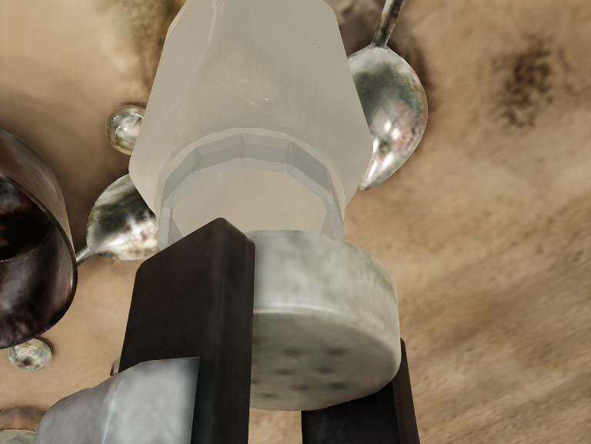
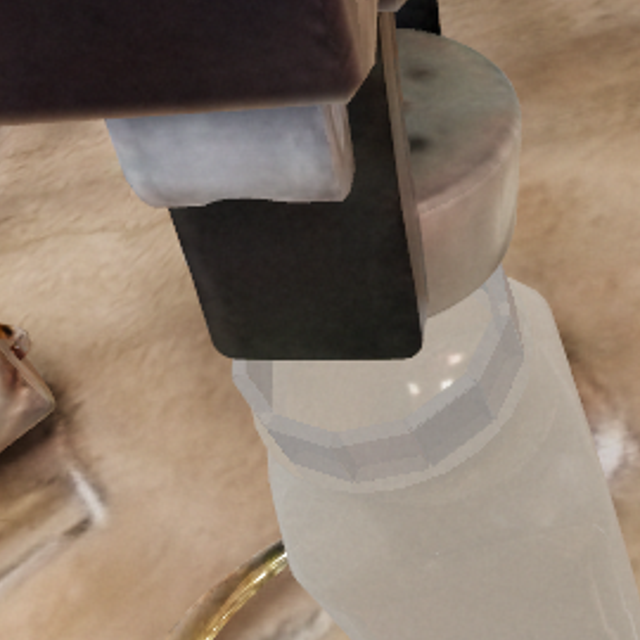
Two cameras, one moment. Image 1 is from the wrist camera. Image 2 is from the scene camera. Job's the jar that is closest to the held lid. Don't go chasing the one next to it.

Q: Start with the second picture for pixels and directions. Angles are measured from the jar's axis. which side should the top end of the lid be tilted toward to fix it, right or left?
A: left

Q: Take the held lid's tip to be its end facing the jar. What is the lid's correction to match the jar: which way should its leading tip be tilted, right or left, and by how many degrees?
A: Right, 16 degrees

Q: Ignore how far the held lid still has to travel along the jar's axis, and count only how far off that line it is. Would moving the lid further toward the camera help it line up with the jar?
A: Yes

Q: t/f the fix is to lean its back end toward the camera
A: true

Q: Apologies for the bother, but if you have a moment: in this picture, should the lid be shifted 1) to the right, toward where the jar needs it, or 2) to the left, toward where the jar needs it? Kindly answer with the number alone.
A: 2

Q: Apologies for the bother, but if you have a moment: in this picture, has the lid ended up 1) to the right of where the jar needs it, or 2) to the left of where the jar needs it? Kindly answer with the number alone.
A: 1
